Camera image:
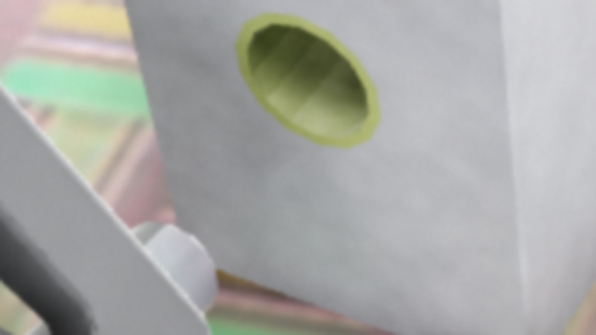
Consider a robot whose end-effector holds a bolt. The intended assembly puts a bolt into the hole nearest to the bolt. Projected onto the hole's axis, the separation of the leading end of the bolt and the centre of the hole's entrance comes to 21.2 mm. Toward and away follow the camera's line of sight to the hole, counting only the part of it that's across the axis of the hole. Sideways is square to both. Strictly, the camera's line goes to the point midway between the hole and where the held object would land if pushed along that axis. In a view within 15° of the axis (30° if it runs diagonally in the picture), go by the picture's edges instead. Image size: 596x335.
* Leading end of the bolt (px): (179, 259)
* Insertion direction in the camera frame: [0.51, -0.71, 0.49]
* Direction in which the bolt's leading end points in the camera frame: [0.51, -0.63, 0.59]
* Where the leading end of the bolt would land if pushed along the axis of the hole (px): (294, 120)
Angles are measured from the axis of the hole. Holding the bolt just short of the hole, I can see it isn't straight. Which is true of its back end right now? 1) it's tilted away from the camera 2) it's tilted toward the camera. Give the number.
2
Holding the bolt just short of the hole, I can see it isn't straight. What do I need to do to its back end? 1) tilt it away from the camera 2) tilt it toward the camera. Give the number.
1
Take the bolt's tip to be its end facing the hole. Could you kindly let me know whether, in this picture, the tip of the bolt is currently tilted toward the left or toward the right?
The tip is tilted toward the right.
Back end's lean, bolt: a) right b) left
b
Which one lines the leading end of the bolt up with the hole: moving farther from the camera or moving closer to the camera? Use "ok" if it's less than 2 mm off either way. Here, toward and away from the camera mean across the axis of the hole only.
Closer
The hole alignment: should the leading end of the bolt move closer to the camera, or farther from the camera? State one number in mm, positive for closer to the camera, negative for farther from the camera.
6.3
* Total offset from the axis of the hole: 6.4 mm
